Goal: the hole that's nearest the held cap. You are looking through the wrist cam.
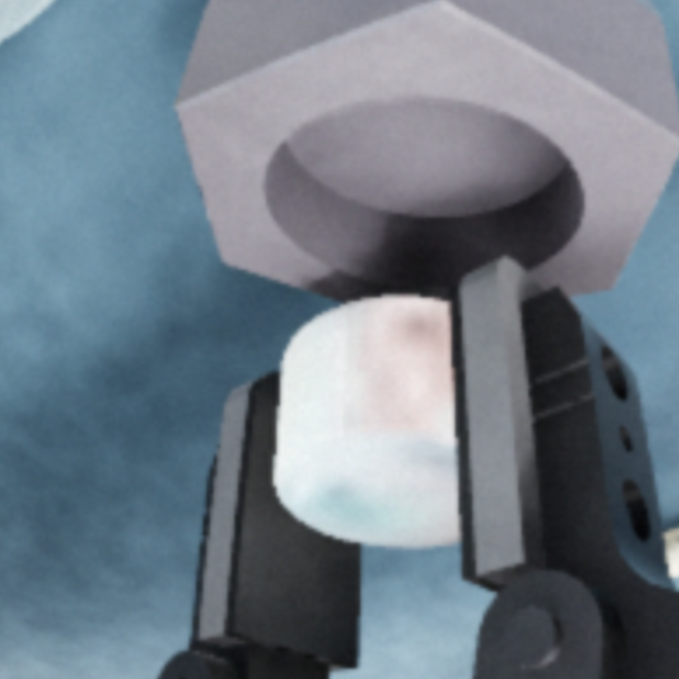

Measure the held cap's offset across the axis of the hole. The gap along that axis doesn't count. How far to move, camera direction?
24 mm toward the camera.
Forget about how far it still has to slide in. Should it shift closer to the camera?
Yes
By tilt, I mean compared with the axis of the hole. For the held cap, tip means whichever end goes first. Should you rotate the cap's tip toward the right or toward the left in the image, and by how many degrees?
Toward the right, 2°
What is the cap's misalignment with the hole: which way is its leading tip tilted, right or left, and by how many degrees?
Left, 2 degrees
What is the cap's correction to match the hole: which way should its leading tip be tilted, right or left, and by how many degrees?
Right, 2 degrees
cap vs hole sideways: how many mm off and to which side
1 mm, left
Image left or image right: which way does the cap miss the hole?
Image left
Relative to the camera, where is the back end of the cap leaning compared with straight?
Toward the camera
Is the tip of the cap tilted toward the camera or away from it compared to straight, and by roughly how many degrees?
Away from the camera, 10°
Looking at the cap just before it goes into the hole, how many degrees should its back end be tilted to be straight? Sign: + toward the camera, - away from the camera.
-10°
